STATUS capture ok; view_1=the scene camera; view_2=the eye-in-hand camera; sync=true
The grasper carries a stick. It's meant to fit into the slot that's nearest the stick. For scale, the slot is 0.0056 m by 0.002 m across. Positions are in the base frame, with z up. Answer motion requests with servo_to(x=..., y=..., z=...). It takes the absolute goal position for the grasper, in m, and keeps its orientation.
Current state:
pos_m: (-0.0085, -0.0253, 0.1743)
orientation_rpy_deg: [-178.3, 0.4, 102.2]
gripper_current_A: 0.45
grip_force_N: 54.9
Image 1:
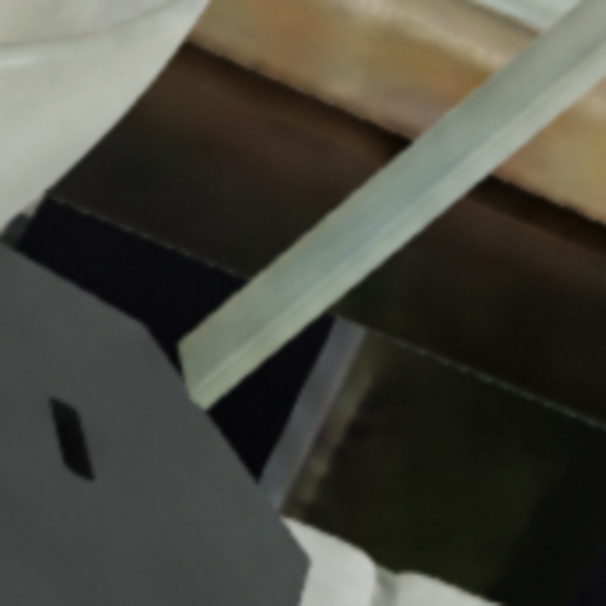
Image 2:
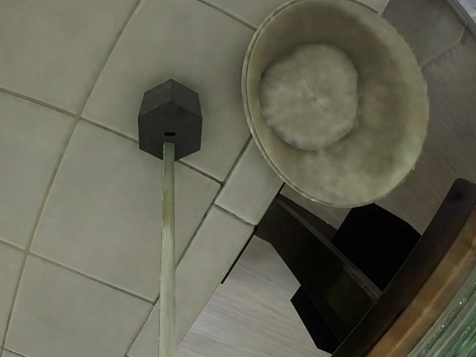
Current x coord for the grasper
-0.0085 m
